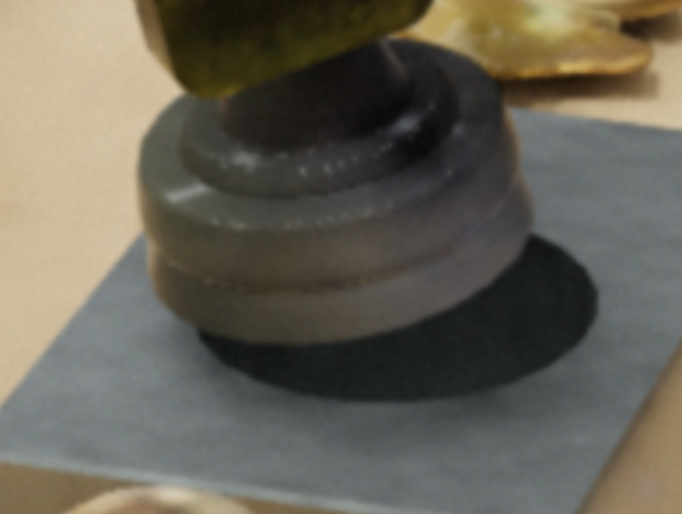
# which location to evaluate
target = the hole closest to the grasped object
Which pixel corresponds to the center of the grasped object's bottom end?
(342, 237)
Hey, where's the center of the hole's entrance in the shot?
(395, 304)
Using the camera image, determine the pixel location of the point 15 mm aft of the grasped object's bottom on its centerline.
(309, 75)
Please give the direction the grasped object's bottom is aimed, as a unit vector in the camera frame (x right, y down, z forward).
[0.11, 0.84, 0.53]
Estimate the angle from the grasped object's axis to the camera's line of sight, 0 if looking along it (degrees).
59 degrees
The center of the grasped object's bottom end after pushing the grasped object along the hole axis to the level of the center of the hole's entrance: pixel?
(345, 319)
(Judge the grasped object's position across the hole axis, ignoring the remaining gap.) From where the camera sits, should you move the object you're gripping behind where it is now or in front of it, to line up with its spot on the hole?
Behind
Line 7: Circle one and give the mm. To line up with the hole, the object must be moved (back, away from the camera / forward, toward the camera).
Back, away from the camera, 2 mm
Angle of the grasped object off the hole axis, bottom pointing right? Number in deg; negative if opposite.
8
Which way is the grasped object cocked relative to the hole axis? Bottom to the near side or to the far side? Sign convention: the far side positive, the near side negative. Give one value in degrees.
3
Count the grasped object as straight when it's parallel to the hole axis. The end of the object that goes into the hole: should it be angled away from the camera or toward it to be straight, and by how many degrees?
Toward the camera, 3°
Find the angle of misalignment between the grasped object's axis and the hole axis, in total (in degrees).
9 degrees
